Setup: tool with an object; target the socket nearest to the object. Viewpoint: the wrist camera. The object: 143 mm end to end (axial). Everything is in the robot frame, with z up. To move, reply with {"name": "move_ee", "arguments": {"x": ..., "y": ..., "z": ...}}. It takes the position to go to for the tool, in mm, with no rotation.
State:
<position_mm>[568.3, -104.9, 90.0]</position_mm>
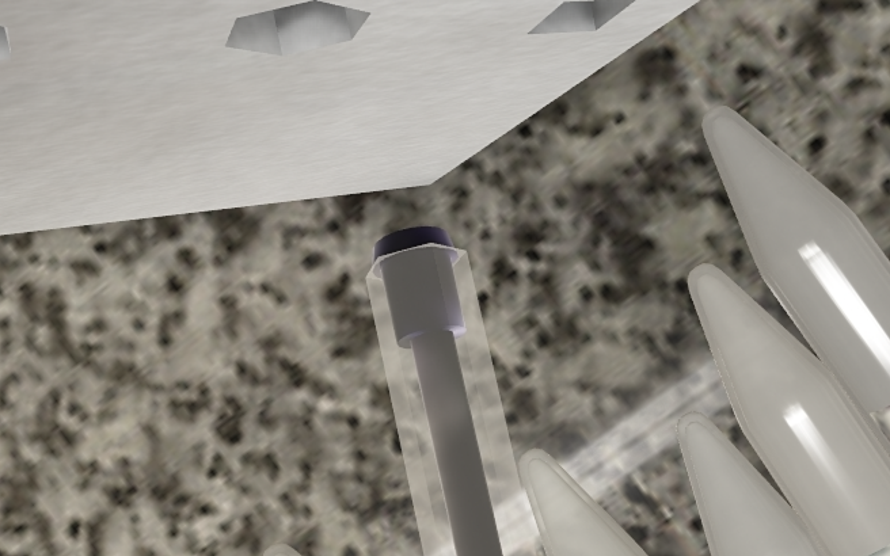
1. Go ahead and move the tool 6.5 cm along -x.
{"name": "move_ee", "arguments": {"x": 503.3, "y": -104.9, "z": 90.0}}
